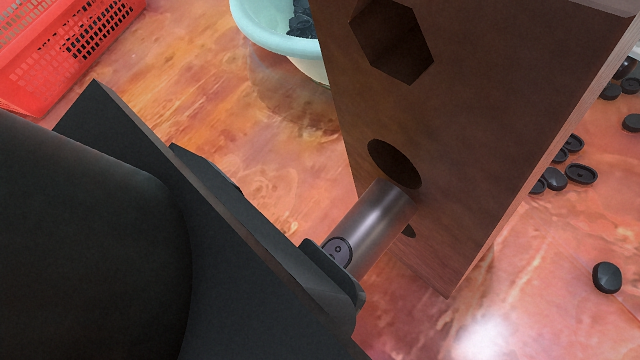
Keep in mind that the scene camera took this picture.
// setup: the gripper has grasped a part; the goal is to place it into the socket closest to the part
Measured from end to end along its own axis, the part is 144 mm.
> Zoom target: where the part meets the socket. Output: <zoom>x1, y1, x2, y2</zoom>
<zoom>330, 100, 530, 300</zoom>
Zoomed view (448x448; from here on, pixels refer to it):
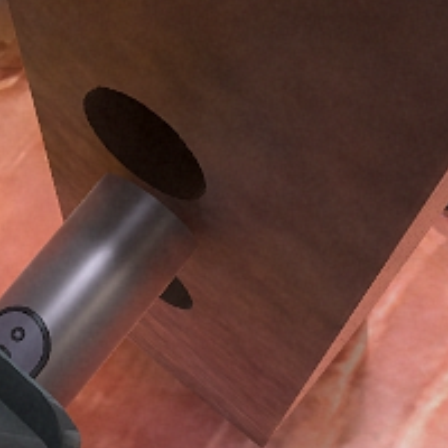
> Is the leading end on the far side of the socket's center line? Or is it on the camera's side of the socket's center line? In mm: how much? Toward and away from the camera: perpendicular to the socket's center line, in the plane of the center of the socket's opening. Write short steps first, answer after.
Leading end at (150, 211), socket at (141, 145)
Gap along the axis ≈ 4.1 mm
Pushed straight in, it lands at (163, 196)
Its miss has a component of 24.7 px away from the camera
Scale that way ≈ 1.97 px/mm
Offset = 24.7 / 1.97 = 12.5 mm
So: far side, 12.5 mm
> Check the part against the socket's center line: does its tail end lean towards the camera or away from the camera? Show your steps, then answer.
If it were straight, the part would be seen about 71° from end-on
It's seen about 77° from end-on
Its tail end leans 77 - 71 = 6° away from the camera, so its leading end points towards the camera
So: away
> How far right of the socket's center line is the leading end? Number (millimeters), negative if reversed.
9.5
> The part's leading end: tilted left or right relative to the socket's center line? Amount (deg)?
left, 2 degrees
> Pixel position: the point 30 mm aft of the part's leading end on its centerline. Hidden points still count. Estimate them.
(50, 331)
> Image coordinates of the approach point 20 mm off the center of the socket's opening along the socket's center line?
(69, 223)
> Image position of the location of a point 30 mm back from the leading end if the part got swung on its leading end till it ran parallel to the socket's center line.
(46, 326)
